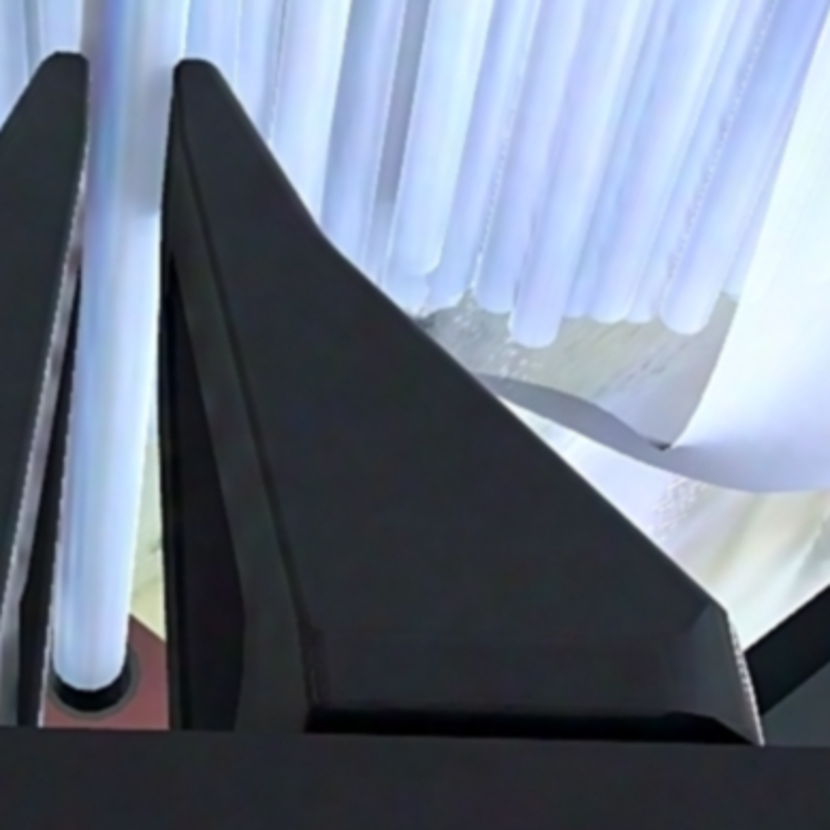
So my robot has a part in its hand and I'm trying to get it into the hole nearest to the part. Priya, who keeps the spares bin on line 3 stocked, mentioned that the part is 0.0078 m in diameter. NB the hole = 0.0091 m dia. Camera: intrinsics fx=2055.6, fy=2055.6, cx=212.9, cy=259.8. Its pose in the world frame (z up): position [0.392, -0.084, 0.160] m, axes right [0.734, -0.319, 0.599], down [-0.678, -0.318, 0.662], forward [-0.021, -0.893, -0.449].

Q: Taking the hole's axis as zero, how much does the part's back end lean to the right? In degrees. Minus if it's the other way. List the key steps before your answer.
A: Leading end at (88, 659)
50 mm back along its center line: (107, 386)
If it were straight, that would be at (64, 428)
The difference has a component of 47.0 px to the right
At about 11.28 px/mm, that's 47.0 / 11.28 = 4.2 mm
Its back end leans asin(4.2 / 50) = 5° that way, so its leading end points to the left
Final answer: 5

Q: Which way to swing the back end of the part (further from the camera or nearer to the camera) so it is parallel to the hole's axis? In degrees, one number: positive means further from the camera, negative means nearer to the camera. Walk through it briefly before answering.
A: If it were straight, the part would be seen about 24° from end-on
It's seen about 29° from end-on
Its back end leans 29 - 24 = 5° further from the camera, so its leading end points nearer to the camera
Final answer: -5

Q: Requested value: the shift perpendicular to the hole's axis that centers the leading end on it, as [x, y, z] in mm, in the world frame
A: [0.1, 0.0, 0.2]

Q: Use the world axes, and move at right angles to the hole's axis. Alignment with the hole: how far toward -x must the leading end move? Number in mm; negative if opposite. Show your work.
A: Move to the right ≈ 0.2 mm, along [0.79, -0.36, 0.49]
Move further from the camera ≈ -0.2 mm, along [0.45, -0.20, -0.87]
x: 0.2 × 0.79 + -0.2 × 0.45 = 0.1 mm
Final answer: -0.1

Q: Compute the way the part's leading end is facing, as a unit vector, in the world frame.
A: [-0.51, -0.86, 0.03]

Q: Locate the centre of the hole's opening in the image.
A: (91, 673)

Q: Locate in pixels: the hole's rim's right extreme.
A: (132, 668)

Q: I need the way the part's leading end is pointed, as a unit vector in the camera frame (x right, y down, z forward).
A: [-0.08, 0.64, 0.77]

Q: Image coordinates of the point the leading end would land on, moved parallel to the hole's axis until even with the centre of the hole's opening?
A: (89, 672)
